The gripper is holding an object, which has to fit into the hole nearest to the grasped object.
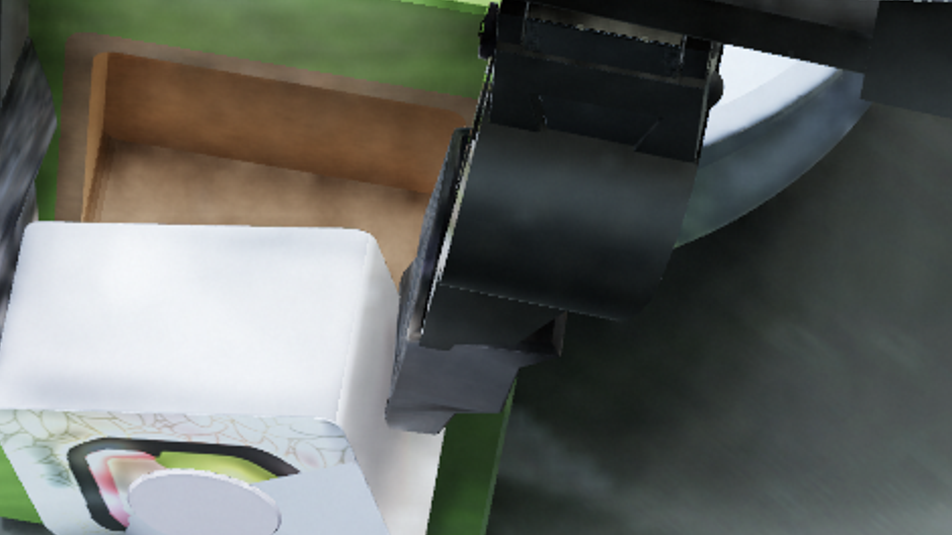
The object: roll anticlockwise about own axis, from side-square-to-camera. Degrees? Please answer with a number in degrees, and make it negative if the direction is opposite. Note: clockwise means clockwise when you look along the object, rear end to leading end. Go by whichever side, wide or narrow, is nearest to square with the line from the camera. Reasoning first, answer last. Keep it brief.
Across its leading end, its midline runs from [69, 314] to [413, 323]
Square to the camera, that would run from [64, 285] to [416, 352]
So it's rolled about 19° anticlockwise
Answer: 19
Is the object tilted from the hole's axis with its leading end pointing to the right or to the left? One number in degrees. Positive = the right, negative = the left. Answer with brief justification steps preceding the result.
Leading end at [240, 318]
20 mm back along its center line: [207, 488]
If it were straight, that would be at [207, 488]
The difference has a component of 0.1 px to the left
At about 9.84 px/mm, that's 0.1 / 9.84 = 0.0 mm
Its rear end leans asin(0.0 / 20) = 0° that way
Answer: 0
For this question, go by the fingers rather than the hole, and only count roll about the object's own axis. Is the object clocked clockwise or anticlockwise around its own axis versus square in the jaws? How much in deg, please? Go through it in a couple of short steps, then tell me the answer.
Across its leading end, its midline runs from [69, 314] to [413, 323]
Square in the fingers, that would run from [63, 292] to [417, 345]
So it's rolled about 14° anticlockwise
Answer: 14° anticlockwise
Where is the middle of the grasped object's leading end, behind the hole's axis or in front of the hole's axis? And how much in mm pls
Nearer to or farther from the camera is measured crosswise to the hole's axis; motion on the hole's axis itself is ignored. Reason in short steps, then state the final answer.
Leading end at [240, 318], hole at [268, 180]
Gap along the axis ≈ 16.7 mm
Pushed straight in, it lands at [266, 180]
Its miss has a component of 0.9 px away from the viewer
Scale that way ≈ 4.8 px/mm
Offset = 0.9 / 4.8 = 0.2 mm
Answer: 0.2 mm behind
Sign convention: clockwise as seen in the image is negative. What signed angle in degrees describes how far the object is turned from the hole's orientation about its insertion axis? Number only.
17
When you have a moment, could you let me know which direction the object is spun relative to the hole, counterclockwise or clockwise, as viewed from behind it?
Counterclockwise
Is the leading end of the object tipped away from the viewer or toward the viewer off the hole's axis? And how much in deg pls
0°
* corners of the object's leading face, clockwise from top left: [20, 217], [372, 225], [452, 416], [116, 406]
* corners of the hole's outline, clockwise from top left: [93, 48], [468, 113], [434, 305], [80, 243]
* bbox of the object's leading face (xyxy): [20, 217, 452, 416]
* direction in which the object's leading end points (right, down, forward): [0.16, -0.87, 0.47]
